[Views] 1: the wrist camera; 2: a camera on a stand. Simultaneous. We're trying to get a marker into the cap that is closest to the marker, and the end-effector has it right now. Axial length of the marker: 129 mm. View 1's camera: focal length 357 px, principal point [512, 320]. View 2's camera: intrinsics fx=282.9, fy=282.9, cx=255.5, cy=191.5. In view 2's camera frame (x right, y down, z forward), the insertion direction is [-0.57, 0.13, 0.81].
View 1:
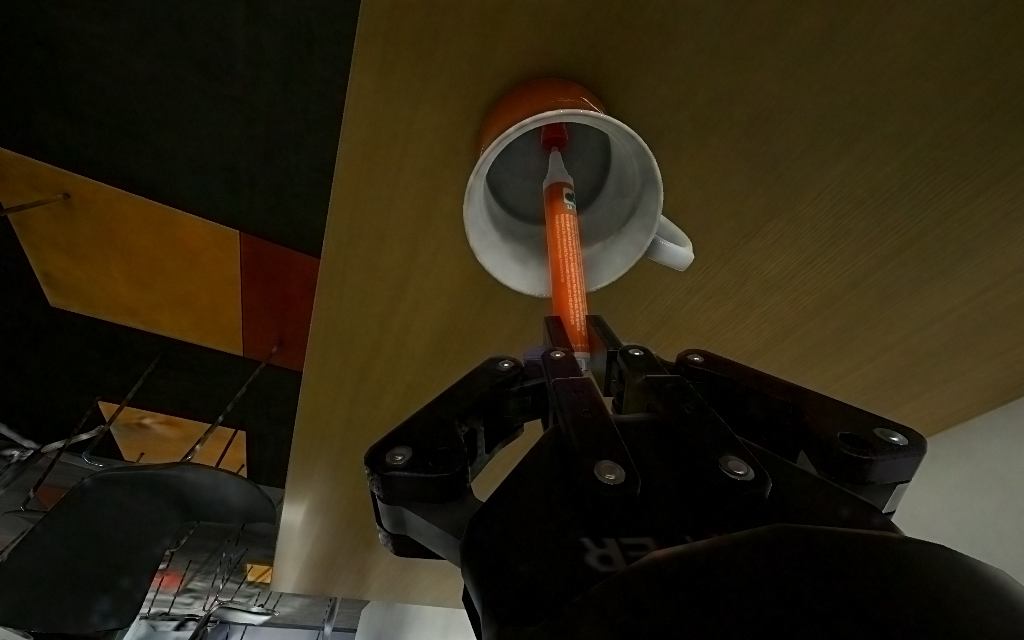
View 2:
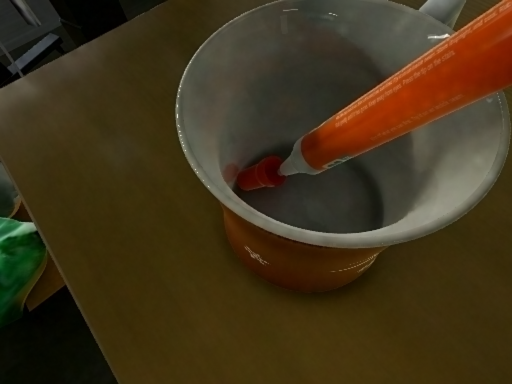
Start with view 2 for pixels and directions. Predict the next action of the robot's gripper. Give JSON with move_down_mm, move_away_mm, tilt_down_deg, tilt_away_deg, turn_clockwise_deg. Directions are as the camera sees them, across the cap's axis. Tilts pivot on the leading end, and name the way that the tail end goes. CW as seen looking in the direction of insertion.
{"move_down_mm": -1.6, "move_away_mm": -1.7, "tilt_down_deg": 7, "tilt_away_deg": 7, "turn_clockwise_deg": 0}
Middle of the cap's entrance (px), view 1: [554, 143]
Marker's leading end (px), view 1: [554, 148]
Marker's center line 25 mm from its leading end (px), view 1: [557, 183]
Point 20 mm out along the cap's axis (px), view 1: [556, 176]
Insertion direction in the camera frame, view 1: [-0.04, -0.99, 0.15]
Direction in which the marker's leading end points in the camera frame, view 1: [-0.04, -0.95, 0.32]
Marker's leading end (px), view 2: [279, 172]
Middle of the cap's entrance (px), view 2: [275, 170]
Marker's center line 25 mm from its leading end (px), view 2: [309, 155]
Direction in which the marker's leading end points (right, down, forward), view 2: [-0.43, 0.23, 0.87]
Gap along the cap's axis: 1 mm
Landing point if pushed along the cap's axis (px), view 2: [278, 172]
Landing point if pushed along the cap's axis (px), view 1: [554, 146]
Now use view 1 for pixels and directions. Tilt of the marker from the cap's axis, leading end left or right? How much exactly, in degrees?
2° left
